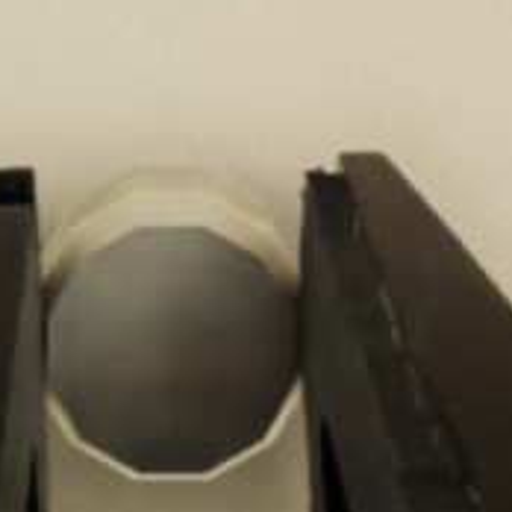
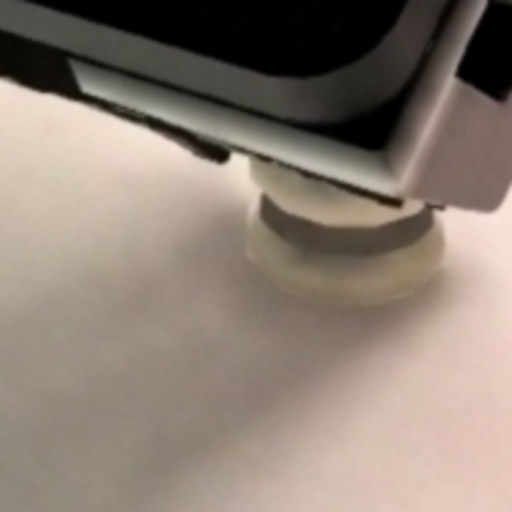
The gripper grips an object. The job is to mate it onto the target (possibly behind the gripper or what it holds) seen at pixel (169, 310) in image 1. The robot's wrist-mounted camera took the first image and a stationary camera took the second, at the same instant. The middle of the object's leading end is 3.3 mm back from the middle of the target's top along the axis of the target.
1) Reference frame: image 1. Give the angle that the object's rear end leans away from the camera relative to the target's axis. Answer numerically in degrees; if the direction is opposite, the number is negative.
3.7
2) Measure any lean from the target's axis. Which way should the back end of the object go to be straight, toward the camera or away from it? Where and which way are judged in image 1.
Toward the camera, by 3.7°.
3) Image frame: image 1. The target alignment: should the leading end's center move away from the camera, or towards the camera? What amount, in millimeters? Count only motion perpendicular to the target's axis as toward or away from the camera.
Away, 0.2 mm
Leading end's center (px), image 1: (169,322)
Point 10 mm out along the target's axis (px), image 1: (173,361)
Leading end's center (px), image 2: (349,174)
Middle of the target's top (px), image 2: (347,210)
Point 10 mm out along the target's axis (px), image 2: (351,104)
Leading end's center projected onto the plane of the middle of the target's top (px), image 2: (348,209)
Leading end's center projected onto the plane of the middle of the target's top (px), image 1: (168,306)
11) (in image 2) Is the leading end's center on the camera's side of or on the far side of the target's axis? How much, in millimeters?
Far side, 0.2 mm
